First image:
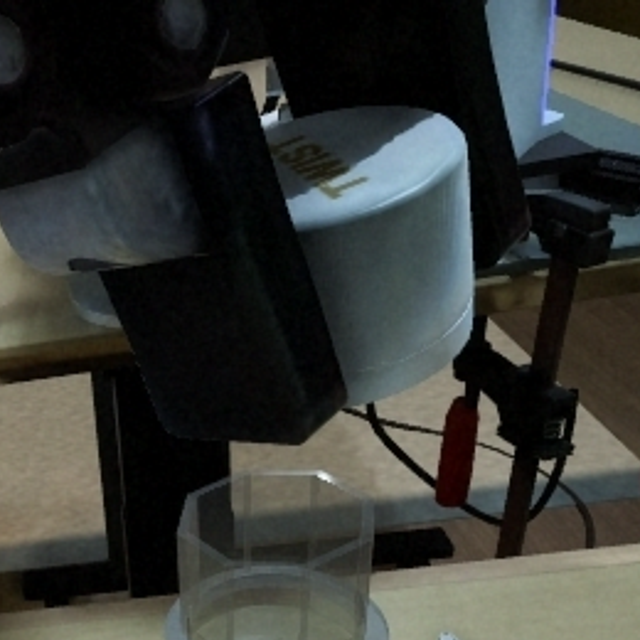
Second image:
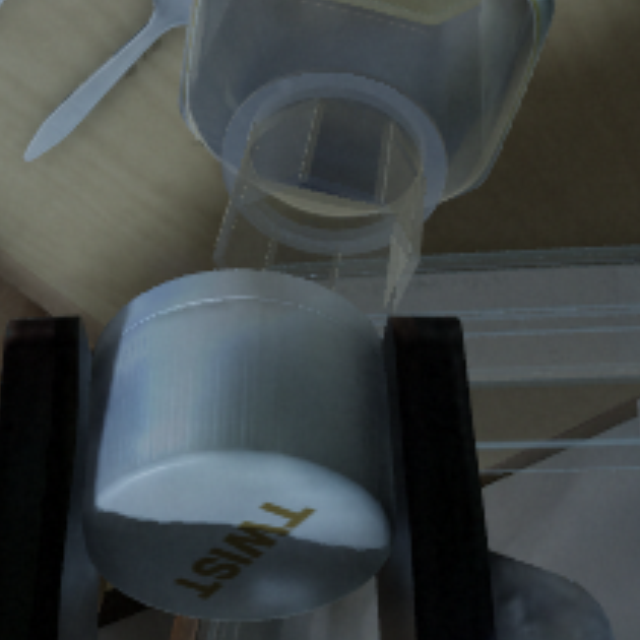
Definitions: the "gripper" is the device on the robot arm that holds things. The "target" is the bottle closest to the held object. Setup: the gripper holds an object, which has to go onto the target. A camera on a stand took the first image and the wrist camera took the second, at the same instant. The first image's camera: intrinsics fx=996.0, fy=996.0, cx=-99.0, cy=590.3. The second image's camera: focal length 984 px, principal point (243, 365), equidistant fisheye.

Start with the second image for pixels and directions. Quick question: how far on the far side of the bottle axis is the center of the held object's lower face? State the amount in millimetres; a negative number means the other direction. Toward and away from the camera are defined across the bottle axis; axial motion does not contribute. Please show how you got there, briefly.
The second image: leading end at (237, 379), bottle at (313, 259)
The first image: leading end at (326, 334), bottle at (274, 515)
Let g be the gap along the axis, d the offset away from the second image's camera, and s the offset to the right in the second image
s ≈ -5.5 mm
In the second image it looks 14.1 mm out along the axis: 0.65 g + 0.76 d + 0.03 s = 14.1
In the first image it looks 5.7 mm across the axis (right is positive): -0.73 d - 0.69 s = 5.7
Solving: g = 25.0 mm, d = -2.6 mm
Answer: -2.6
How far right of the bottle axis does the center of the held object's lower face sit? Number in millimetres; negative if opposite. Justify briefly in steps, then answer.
Leading end at (237, 379), bottle at (313, 259)
Gap along the axis ≈ 24.9 mm
Pushed straight on, it lands at (275, 234)
Its miss has a component of 43.5 px left
Scale that way ≈ 7.98 px/mm
Offset = 43.5 / 7.98 = 5.5 mm
Answer: -5.5
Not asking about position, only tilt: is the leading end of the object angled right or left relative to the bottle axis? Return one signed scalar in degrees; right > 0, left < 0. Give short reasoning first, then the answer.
Leading end at (237, 379)
20 mm back along its center line: (235, 537)
If it were straight, that would be at (198, 534)
The difference has a component of 36.8 px right
At about 10.67 px/mm, that's 36.8 / 10.67 = 3.4 mm
Its tail end leans asin(3.4 / 20) = 10° that way, so its leading end points left
Answer: -10
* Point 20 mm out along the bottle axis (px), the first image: (276, 381)
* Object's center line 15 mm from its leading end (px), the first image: (318, 219)
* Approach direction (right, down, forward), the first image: [0.20, 0.80, 0.57]
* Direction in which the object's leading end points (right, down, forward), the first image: [0.33, 0.71, 0.63]
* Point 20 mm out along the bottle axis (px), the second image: (290, 374)
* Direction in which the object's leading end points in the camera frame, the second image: [0.01, -0.73, 0.68]
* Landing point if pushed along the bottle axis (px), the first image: (318, 506)
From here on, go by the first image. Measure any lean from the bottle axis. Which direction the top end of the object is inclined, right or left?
It is inclined to the left.
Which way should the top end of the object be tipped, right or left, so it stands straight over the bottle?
It should be tipped right.
